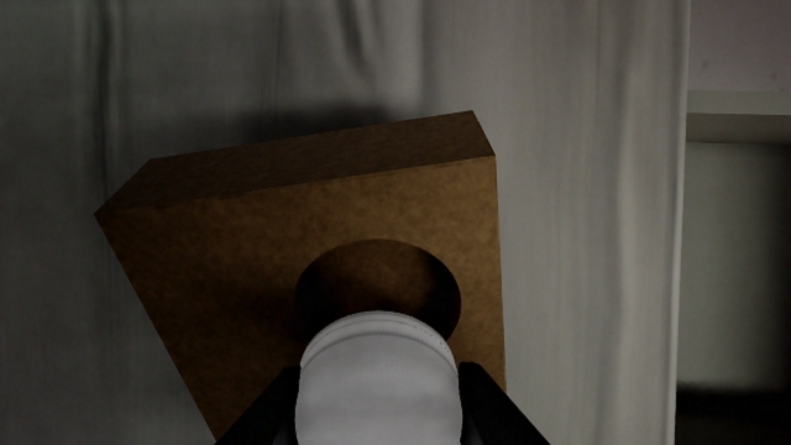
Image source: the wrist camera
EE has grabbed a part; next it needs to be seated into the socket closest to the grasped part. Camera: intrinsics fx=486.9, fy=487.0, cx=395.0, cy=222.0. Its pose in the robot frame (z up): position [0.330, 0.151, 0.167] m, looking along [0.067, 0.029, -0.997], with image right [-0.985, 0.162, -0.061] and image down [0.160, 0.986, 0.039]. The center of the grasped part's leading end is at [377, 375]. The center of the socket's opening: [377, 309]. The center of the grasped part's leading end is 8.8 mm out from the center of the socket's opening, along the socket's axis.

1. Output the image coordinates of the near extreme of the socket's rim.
[377, 238]
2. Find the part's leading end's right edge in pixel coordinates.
[455, 374]
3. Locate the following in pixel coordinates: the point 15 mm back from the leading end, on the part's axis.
[377, 433]
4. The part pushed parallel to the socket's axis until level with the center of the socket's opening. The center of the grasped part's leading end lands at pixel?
[378, 344]
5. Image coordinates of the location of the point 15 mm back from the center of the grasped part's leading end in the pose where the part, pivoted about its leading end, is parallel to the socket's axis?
[377, 439]
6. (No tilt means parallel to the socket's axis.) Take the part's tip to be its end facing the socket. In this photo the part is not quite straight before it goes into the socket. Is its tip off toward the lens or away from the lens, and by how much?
Away from the lens, 6.5°
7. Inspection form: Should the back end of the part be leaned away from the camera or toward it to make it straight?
The back end should be leaned 6.5° away from the camera.
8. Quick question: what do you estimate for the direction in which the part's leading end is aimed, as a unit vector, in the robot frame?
[0.03, -0.38, -0.92]
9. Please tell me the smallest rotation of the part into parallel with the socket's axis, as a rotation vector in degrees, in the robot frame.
[-6, 1, -1]
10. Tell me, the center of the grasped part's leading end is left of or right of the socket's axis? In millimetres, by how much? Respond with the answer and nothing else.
right, 0.3 mm
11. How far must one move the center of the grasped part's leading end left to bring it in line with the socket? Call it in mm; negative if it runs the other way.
0.3
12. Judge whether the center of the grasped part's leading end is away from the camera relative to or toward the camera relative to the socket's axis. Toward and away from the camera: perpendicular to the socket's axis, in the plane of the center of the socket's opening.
away
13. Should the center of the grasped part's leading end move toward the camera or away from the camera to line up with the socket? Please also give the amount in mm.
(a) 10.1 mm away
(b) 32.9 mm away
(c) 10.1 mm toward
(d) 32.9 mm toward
c
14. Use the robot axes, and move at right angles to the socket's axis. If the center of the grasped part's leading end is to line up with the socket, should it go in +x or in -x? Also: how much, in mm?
-x, 1.7 mm
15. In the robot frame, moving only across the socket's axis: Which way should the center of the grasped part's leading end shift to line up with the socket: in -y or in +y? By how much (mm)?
-y, 8.7 mm
